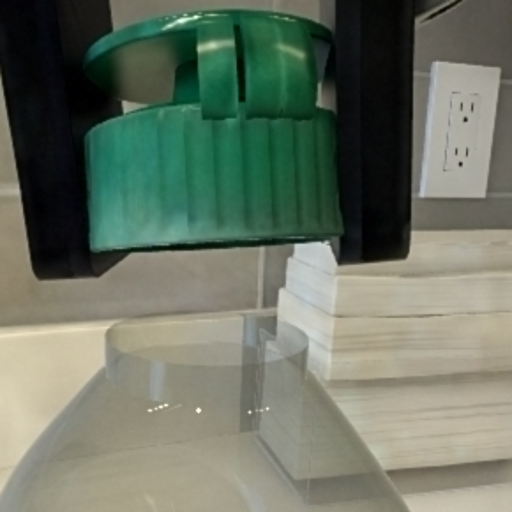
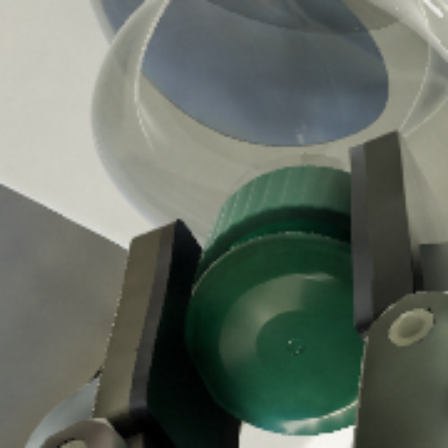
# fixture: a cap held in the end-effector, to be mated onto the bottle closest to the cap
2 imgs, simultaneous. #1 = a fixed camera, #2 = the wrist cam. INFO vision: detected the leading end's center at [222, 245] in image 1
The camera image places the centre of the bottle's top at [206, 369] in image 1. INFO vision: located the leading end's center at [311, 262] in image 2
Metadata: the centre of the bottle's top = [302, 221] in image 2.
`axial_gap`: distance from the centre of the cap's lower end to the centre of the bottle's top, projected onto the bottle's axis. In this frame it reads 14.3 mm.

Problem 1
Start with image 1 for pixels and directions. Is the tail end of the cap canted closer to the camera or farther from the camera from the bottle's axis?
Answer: farther

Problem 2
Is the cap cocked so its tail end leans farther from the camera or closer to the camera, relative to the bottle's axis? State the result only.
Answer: farther

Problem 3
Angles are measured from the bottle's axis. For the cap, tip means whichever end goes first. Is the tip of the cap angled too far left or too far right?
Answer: Too far right

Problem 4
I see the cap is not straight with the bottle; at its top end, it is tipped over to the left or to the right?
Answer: It is tipped to the left.

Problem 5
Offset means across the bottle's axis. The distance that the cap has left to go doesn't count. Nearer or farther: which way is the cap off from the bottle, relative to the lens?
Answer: Farther
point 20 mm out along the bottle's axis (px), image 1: [211, 194]
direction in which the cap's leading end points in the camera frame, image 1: [0.06, 1.00, 0.06]
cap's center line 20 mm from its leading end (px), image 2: [297, 338]
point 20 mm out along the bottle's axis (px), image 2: [312, 298]
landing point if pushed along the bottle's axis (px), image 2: [305, 209]
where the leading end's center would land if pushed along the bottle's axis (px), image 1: [218, 365]
